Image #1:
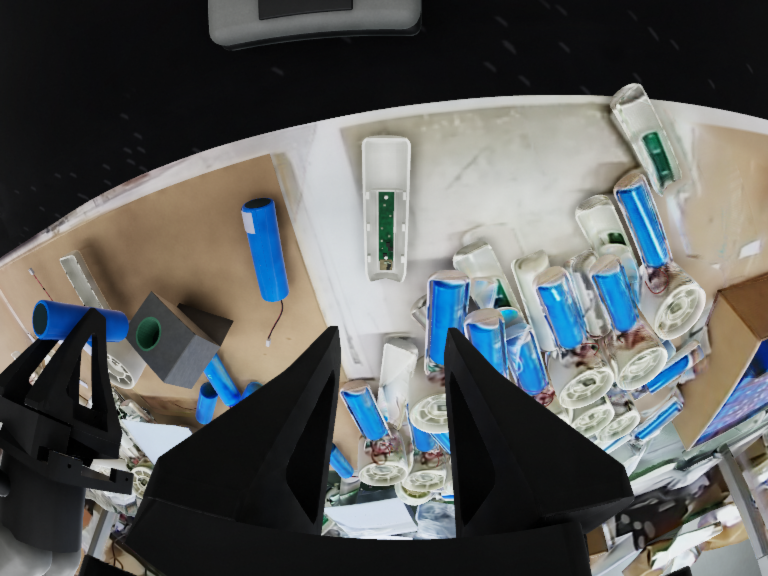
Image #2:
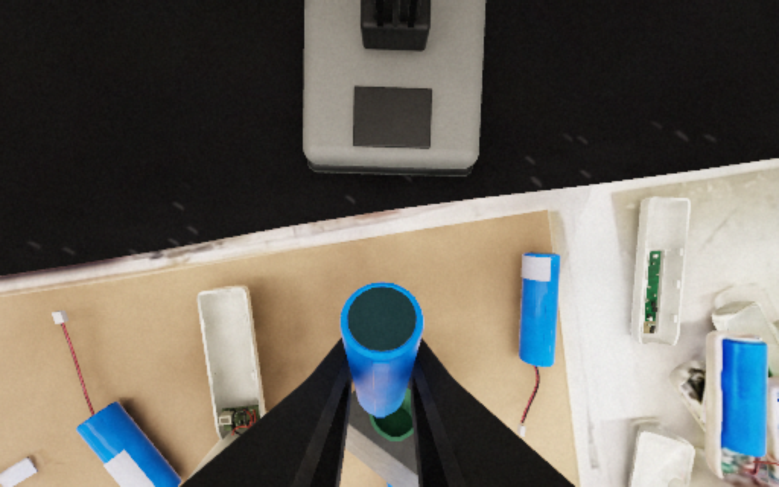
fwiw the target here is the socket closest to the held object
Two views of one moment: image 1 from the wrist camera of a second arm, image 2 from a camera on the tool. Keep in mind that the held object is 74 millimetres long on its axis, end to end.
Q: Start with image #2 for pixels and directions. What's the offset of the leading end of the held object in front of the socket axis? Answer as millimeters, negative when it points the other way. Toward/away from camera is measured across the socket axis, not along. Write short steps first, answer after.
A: Image #2: leading end at [380, 389], socket at [395, 410]
Image #1: leading end at [119, 326], socket at [148, 333]
Let g be the gap along the axis, d the offset away from image #2's camera, and s the offset to the right in image #2
s ≈ -7.4 mm
In image #2 it looks 7.5 mm out along the axis: 0.39 g + 0.92 d + 0.05 s = 7.5
In image #1 it looks 22.8 mm out along the axis: 0.66 g + 0.13 d - 0.74 s = 22.8
Solving: g = 26.8 mm, d = -2.8 mm
Answer: +2.8
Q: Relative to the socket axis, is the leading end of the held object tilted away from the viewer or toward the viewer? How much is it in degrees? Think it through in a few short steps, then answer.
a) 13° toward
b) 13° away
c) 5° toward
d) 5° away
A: Leading end at [380, 389]
50 mm back along its center line: [381, 350]
If it were straight, that would be at [382, 319]
The difference has a component of 29.1 px toward the viewer
At about 2.53 px/mm, that's 29.1 / 2.53 = 11.5 mm
Its rear end leans asin(11.5 / 50) = 13° that way, so its leading end points away from the viewer
Answer: b
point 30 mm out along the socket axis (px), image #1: [124, 322]
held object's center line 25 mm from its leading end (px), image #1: [95, 324]
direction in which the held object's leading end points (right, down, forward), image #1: [0.02, 0.14, 0.99]
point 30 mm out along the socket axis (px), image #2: [397, 381]
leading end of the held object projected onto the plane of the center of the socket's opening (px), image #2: [380, 415]
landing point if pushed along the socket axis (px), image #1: [140, 336]
